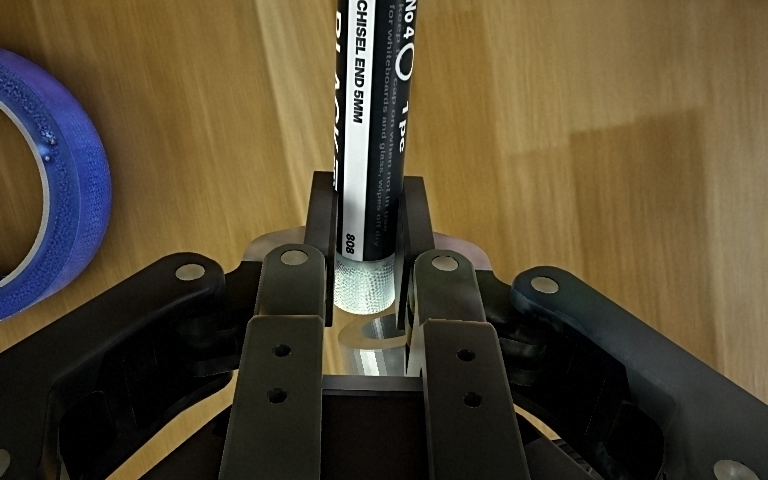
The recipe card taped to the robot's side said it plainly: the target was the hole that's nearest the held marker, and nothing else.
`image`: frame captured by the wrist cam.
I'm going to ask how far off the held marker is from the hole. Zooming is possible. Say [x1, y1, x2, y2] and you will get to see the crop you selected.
[170, 30, 580, 440]
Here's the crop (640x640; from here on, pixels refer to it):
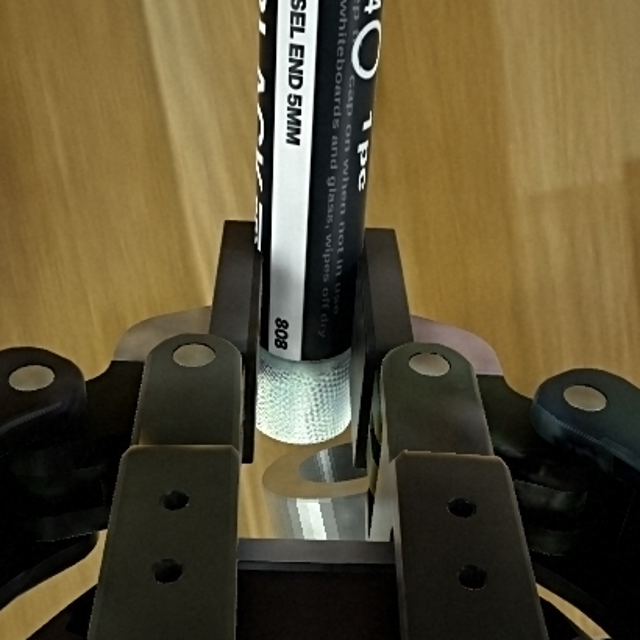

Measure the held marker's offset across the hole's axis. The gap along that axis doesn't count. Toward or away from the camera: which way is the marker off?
Toward the camera

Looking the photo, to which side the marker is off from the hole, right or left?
Left

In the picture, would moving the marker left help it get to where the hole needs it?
No

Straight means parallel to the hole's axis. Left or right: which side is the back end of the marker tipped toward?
Right

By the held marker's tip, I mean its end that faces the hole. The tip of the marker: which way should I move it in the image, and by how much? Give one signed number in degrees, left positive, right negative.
-13°

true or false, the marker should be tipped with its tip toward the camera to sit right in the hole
true
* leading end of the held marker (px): [300, 412]
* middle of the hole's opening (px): [350, 460]
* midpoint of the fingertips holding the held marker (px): [305, 277]
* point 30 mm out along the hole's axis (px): [317, 303]
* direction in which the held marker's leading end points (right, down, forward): [-0.06, 0.85, 0.53]
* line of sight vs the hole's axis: 70°
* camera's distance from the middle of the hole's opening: 17.1 cm

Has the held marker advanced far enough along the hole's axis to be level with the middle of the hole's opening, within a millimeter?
no
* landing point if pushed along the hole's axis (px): [313, 472]
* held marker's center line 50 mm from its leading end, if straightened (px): [239, 133]
